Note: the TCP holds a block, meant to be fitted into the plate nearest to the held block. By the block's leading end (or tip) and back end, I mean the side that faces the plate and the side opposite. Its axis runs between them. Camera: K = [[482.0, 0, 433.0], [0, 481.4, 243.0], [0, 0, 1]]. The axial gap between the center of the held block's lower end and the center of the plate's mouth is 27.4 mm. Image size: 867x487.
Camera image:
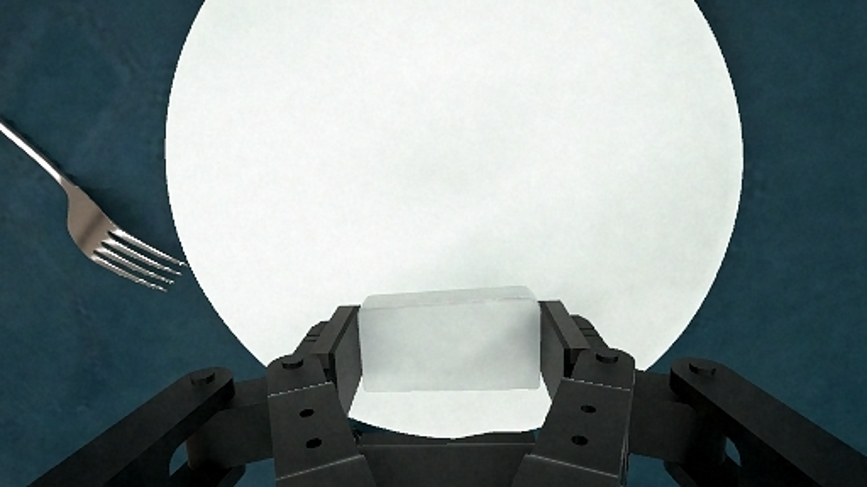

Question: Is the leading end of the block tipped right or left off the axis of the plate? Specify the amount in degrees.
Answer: left, 4.6 degrees
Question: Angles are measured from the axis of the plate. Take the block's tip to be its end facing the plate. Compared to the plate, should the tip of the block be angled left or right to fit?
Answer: Right.
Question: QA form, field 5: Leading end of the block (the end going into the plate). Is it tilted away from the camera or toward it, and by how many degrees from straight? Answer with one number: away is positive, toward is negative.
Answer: 7.3°
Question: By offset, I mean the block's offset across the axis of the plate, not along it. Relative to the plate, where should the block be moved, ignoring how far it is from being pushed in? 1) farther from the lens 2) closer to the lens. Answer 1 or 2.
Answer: 2
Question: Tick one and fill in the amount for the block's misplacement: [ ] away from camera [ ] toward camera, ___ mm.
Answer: Away from camera, 27.7 mm
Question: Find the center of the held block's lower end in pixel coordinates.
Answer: [449, 330]
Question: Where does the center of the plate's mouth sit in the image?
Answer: [429, 211]
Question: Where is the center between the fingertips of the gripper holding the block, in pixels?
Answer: [449, 334]
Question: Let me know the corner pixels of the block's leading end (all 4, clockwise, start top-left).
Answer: [362, 288], [535, 284], [534, 371], [369, 374]
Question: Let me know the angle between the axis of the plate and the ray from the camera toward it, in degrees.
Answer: 18.8 degrees
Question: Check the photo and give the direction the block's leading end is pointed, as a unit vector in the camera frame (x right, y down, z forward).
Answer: [0.03, -0.25, 0.97]
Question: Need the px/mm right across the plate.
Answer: 2.7
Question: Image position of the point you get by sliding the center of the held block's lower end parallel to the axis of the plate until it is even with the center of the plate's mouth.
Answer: [458, 294]
